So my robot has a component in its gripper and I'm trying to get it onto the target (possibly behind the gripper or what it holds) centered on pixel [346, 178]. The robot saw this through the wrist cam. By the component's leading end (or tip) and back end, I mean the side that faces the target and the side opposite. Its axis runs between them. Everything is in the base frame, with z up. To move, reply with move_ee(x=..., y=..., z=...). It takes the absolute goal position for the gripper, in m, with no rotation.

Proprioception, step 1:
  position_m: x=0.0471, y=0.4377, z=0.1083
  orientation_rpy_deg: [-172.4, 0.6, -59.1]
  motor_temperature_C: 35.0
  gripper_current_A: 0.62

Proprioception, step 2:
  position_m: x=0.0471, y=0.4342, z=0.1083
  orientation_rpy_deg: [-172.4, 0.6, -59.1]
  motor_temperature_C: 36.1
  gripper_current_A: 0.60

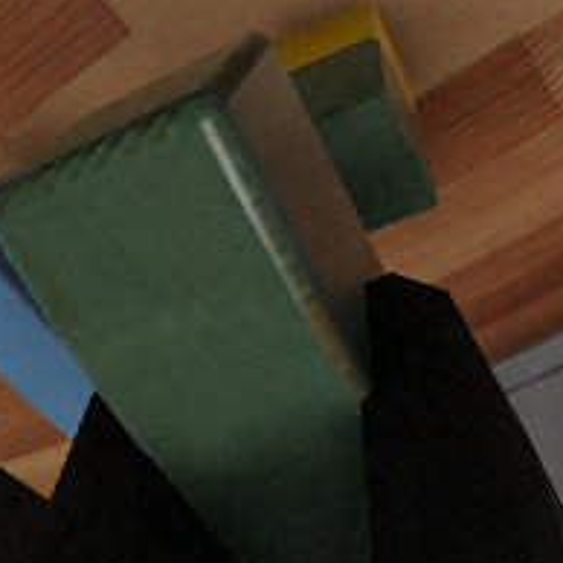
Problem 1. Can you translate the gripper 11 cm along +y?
move_ee(x=0.0471, y=0.5442, z=0.1083)

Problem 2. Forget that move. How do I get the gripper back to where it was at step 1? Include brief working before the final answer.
Now at x=0.0471, y=0.4342, z=0.1083
Move by x=0.0000, y=0.0035, z=0.0000
x: 0.0471 + 0.0000 = 0.0471
y: 0.4342 + 0.0035 = 0.4377
z: 0.1083 + 0.0000 = 0.1083
Final answer: move_ee(x=0.0471, y=0.4377, z=0.1083)

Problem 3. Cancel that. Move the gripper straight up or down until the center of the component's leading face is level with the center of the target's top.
move_ee(x=0.0471, y=0.4342, z=0.0653)
